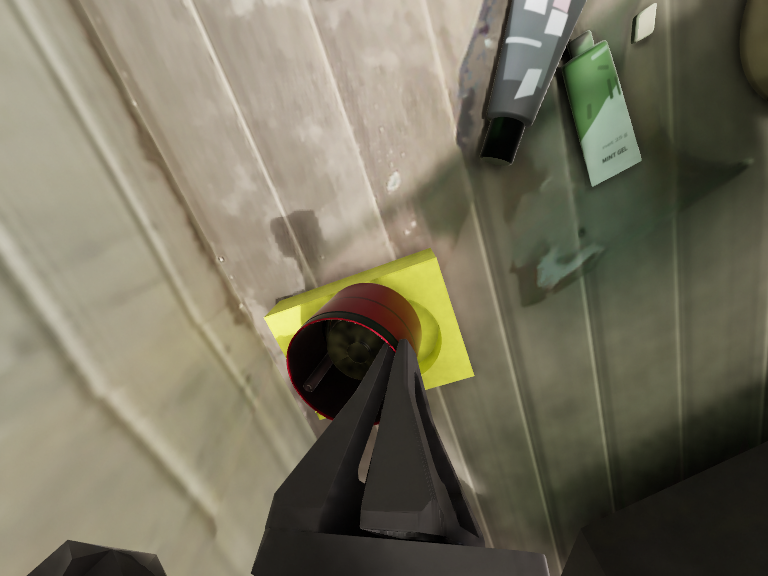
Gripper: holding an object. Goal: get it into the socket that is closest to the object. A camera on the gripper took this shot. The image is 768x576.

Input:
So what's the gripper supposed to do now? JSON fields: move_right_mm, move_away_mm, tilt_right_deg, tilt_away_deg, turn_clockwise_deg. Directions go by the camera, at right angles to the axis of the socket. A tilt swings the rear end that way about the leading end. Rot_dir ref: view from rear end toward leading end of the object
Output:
{"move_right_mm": 14.6, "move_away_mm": 14.0, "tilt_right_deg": 13, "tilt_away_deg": -2, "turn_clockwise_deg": 0}
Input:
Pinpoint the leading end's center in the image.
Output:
[372, 329]
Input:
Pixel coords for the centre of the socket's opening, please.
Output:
[393, 342]
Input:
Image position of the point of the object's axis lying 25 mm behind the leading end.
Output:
[360, 349]
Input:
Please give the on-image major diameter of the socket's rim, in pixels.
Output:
97
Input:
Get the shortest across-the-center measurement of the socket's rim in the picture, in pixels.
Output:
85
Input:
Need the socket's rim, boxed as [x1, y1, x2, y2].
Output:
[345, 297, 441, 382]
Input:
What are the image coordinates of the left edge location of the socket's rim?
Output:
[344, 338]
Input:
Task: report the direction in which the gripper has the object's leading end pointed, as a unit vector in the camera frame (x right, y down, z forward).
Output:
[0.25, -0.34, 0.91]
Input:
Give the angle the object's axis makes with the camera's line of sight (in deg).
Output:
33
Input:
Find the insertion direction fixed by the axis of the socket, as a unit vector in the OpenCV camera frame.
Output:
[0.03, -0.33, 0.94]
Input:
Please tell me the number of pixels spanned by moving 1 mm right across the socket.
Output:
1.4
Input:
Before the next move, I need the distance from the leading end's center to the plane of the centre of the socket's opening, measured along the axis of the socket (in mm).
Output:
9.4
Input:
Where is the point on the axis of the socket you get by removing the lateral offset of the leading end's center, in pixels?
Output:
[393, 349]
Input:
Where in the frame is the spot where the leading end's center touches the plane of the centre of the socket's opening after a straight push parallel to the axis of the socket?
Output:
[373, 322]
